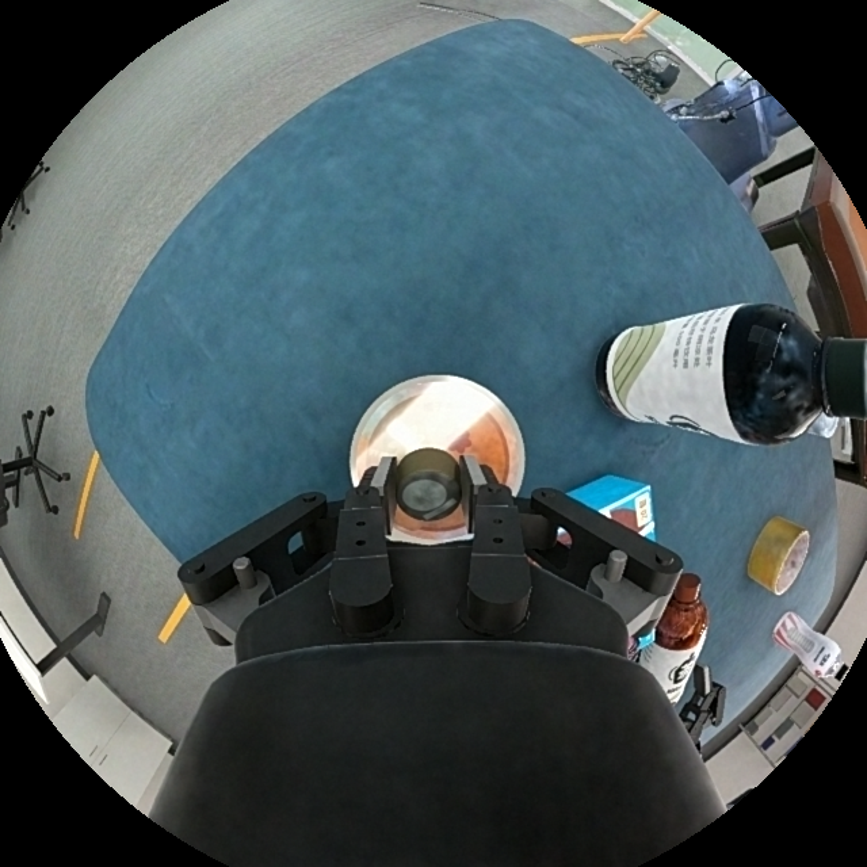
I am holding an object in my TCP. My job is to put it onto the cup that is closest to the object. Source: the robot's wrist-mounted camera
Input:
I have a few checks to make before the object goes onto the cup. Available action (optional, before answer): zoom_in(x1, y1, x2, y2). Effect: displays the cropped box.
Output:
zoom_in(310, 270, 710, 670)
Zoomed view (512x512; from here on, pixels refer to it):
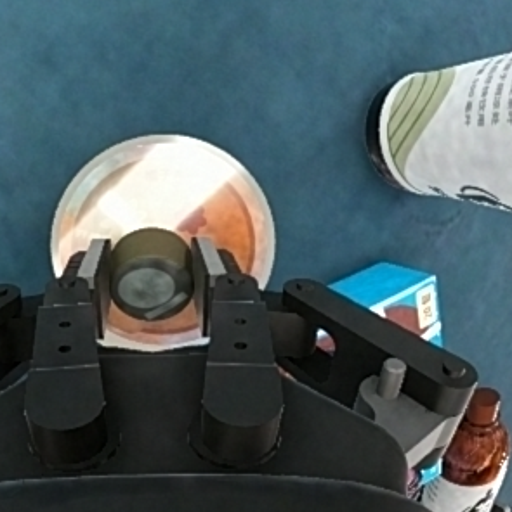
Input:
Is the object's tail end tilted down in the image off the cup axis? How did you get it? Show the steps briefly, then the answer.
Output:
Leading end at (151, 261)
10 mm back along its center line: (151, 278)
If it were straight, that would be at (151, 269)
The difference has a component of 9.2 px down in the image
At about 2.7 px/mm, that's 9.2 / 2.7 = 3.4 mm
Its tail end leans asin(3.4 / 10) = 20° that way, so its leading end points up in the image
So: Yes
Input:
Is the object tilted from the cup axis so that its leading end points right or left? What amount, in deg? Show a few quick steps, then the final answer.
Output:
Leading end at (151, 261)
10 mm back along its center line: (151, 278)
If it were straight, that would be at (151, 269)
The difference has a component of 0.1 px left
At about 2.84 px/mm, that's 0.1 / 2.84 = 0.0 mm
Its tail end leans asin(0.0 / 10) = 0° that way
So: 0°
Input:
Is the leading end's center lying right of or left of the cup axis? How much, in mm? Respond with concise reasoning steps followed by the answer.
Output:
Leading end at (151, 261), cup at (162, 254)
Gap along the axis ≈ 11.6 mm
Pushed straight on, it lands at (150, 254)
Its miss has a component of 11.5 px left
Scale that way ≈ 2.5 px/mm
Offset = 11.5 / 2.5 = 4.6 mm
So: 4.6 mm left
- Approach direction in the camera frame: [-0.03, -0.14, 0.99]
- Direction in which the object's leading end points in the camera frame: [-0.03, -0.48, 0.88]
